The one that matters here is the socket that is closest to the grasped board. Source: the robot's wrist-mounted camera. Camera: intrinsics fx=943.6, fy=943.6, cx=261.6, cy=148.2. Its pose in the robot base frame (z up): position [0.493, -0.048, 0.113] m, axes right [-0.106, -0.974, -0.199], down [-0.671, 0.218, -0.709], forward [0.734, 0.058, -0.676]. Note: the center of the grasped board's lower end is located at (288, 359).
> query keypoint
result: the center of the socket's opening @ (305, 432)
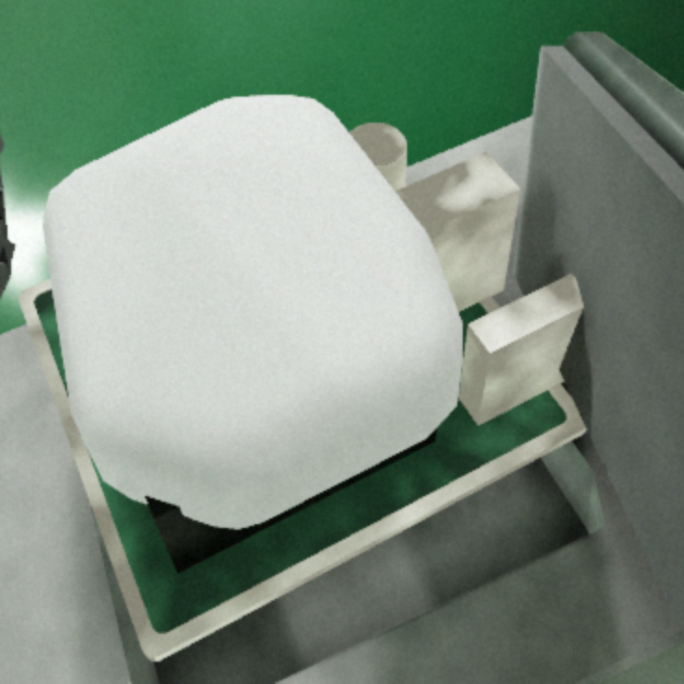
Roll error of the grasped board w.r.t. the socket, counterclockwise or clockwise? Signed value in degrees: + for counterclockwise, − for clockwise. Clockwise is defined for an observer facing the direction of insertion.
+5
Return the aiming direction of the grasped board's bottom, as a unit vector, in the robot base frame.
[0.07, 0.10, -0.99]
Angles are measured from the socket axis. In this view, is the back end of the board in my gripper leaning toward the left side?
No
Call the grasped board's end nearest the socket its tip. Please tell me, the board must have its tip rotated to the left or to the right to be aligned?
To the right.
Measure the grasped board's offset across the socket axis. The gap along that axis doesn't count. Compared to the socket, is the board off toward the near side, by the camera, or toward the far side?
Toward the far side, 2.9 mm.
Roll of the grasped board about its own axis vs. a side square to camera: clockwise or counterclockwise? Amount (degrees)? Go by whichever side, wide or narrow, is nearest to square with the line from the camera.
20 deg counterclockwise
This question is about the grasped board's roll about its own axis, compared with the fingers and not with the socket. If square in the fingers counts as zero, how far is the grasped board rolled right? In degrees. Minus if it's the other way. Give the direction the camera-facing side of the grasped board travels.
+25
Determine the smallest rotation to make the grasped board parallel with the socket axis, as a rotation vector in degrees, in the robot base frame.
[-6, 4, 0]
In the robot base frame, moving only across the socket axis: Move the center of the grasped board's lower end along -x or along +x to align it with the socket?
-x
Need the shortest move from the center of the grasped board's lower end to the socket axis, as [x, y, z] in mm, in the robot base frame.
[-2.9, 0.2, 0.0]
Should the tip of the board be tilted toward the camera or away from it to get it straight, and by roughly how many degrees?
Toward the camera, 5°
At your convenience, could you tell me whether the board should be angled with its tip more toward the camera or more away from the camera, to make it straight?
Toward
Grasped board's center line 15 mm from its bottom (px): (275, 265)
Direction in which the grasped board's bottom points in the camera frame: [0.09, 0.68, 0.73]
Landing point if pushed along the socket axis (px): (303, 406)
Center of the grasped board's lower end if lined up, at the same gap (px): (290, 386)
